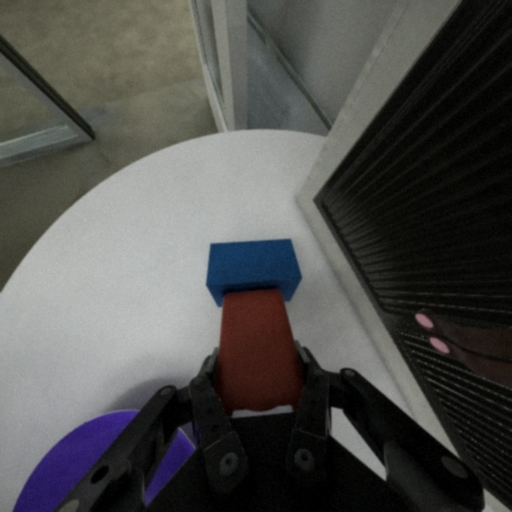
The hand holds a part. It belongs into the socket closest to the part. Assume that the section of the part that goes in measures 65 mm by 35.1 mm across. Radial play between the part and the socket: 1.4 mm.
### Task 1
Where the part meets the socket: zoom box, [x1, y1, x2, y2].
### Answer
[160, 220, 380, 440]
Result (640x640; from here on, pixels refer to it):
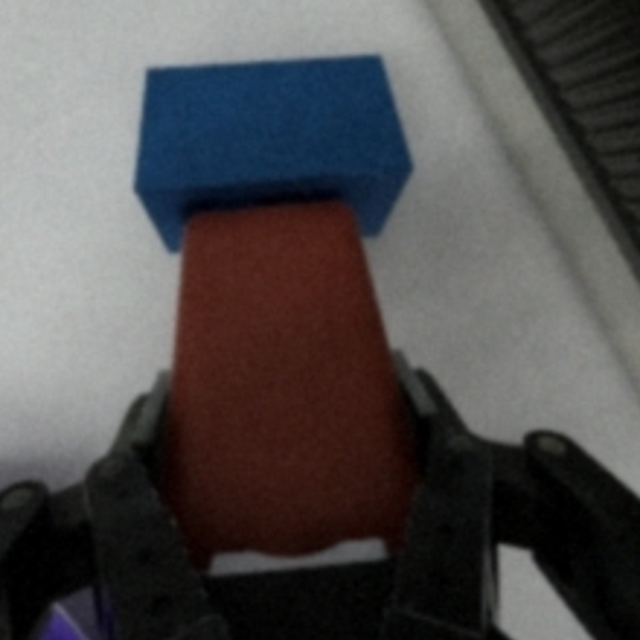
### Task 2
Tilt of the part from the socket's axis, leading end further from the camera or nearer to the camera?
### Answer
Further
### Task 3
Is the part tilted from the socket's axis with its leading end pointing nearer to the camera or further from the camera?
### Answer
Further
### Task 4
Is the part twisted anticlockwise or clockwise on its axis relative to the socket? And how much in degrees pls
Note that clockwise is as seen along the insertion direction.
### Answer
Anticlockwise, 1°
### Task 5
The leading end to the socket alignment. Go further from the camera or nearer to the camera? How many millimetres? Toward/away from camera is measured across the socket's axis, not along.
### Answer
Hard to tell from this view: probably between 2.0 mm further and 15.0 mm further. A closer look or another angle would help.
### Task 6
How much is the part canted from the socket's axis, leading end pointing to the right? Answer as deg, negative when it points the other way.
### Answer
0
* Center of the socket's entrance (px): [264, 214]
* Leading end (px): [270, 225]
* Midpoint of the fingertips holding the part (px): [283, 374]
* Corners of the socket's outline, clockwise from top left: [173, 201], [350, 187], [339, 225], [188, 237]
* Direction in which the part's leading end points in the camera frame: [-0.08, -0.64, 0.76]
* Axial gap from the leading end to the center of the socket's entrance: 6.9 mm
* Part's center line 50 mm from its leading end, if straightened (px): [281, 368]
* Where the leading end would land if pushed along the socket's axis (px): [269, 209]
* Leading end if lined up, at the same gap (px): [265, 230]
